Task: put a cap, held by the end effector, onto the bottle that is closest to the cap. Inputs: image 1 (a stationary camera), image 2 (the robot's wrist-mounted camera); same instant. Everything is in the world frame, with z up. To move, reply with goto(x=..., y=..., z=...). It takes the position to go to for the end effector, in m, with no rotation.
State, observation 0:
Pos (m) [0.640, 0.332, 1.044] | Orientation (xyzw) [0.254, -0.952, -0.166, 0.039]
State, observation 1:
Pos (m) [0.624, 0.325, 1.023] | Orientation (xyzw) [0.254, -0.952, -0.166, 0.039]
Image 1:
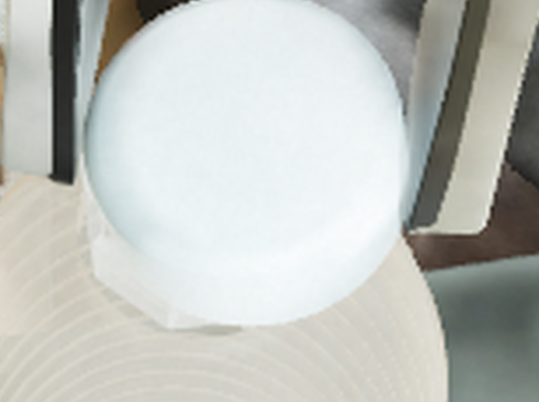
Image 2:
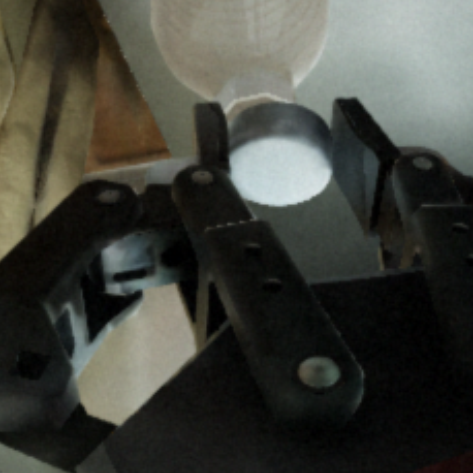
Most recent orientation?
[0.254, -0.952, -0.166, 0.039]
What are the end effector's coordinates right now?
[0.624, 0.325, 1.023]
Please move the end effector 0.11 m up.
goto(x=0.624, y=0.325, z=1.133)
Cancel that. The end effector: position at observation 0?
[0.640, 0.332, 1.044]
